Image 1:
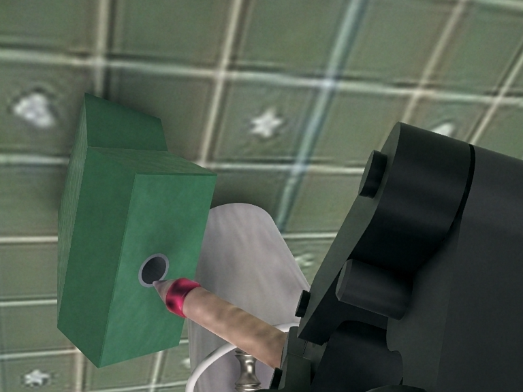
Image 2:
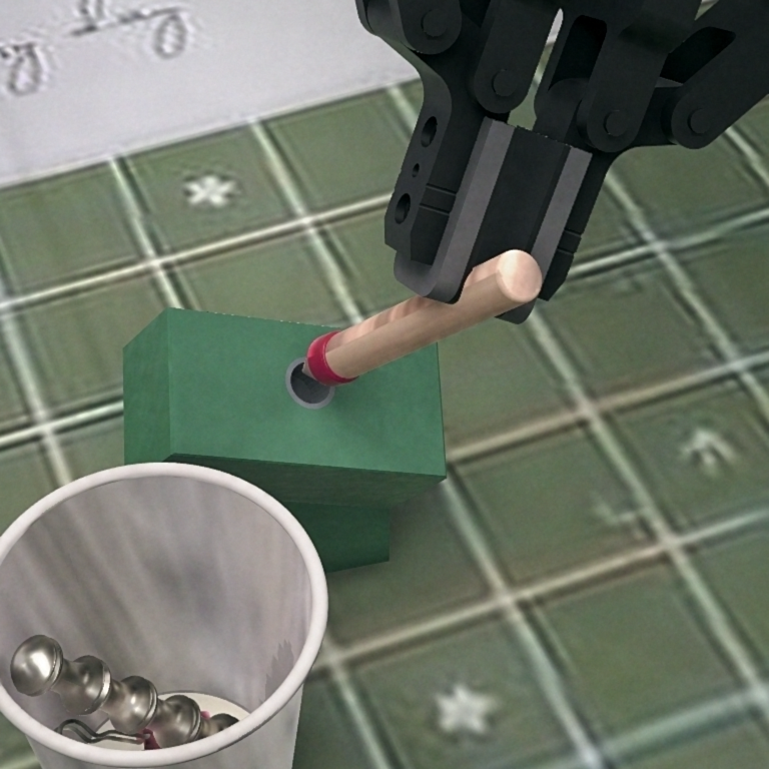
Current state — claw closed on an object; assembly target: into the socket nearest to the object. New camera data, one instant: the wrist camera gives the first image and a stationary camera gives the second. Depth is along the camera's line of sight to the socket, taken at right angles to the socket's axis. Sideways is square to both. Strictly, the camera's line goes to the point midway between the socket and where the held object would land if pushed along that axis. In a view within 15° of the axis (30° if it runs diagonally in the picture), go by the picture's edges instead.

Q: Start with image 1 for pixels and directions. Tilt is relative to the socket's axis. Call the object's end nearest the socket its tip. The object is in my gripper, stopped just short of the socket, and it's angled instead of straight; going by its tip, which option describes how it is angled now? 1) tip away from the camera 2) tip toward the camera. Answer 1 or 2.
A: 2
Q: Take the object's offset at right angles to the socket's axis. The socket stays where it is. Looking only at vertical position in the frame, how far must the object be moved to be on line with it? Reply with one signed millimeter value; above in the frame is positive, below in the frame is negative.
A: +3.4 mm
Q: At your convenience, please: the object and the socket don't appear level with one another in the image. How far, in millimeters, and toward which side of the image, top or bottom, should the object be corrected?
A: Toward the top, 3.4 mm
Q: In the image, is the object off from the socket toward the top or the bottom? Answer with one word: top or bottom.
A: bottom
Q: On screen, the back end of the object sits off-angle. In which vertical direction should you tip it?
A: Down
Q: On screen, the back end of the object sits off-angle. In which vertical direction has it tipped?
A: Up
